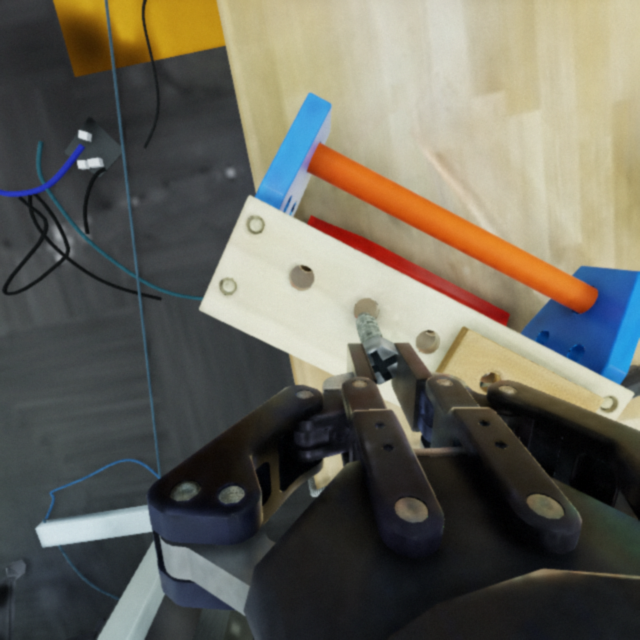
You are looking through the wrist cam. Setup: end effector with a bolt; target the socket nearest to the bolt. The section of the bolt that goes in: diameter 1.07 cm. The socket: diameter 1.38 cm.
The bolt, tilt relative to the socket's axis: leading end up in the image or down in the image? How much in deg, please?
up, 12 degrees

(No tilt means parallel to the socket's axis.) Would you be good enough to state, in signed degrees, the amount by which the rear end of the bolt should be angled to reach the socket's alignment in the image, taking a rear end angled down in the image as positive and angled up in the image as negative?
-12°

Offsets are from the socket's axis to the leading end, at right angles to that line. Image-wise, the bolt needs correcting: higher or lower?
Higher

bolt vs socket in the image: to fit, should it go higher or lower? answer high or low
high

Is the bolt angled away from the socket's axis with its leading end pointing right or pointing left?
left

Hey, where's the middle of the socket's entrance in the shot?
[366, 310]

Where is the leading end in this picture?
[364, 317]

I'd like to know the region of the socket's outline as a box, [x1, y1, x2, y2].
[354, 298, 378, 322]

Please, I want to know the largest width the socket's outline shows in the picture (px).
25 px

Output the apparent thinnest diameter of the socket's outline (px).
24 px

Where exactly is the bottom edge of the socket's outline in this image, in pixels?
[366, 322]

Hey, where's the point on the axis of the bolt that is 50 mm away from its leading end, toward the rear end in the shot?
[380, 364]

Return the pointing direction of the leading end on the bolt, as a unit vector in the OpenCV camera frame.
[-0.04, -0.41, 0.91]

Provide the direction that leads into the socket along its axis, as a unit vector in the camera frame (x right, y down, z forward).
[0.01, -0.21, 0.98]

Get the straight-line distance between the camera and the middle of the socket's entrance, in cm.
21.7 cm

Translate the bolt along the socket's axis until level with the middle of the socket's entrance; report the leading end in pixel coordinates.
[362, 315]
